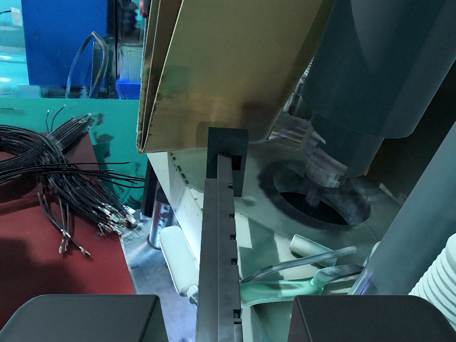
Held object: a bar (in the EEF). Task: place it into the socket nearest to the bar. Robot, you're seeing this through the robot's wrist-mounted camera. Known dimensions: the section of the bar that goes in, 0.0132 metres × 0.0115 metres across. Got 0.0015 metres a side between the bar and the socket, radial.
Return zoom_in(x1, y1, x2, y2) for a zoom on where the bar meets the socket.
zoom_in(170, 110, 270, 210)
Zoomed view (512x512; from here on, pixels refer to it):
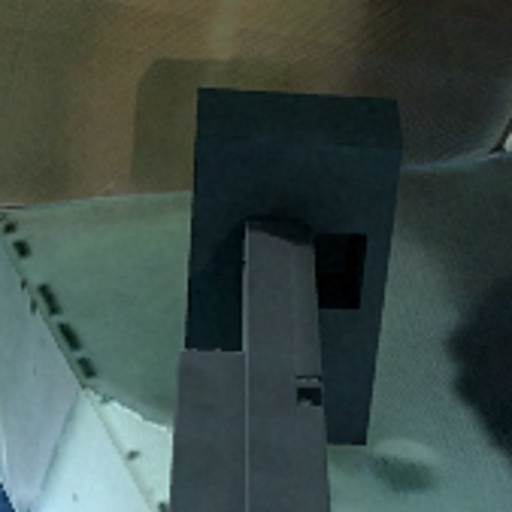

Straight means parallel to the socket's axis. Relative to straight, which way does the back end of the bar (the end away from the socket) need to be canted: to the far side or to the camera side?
Far side

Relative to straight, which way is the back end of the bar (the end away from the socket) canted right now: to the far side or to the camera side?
Camera side

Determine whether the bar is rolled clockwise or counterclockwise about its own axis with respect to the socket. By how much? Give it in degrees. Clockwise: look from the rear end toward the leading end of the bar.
counterclockwise, 1 deg

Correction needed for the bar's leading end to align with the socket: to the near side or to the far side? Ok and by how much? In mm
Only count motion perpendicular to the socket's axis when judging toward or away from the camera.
far side, 7 mm
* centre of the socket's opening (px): (323, 271)
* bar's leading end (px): (277, 254)
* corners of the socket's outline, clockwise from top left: (286, 230), (368, 234), (359, 310), (280, 306)
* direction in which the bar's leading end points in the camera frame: [-0.02, -0.52, 0.86]
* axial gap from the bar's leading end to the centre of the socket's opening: 5 mm
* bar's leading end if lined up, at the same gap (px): (324, 285)
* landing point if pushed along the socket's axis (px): (276, 240)
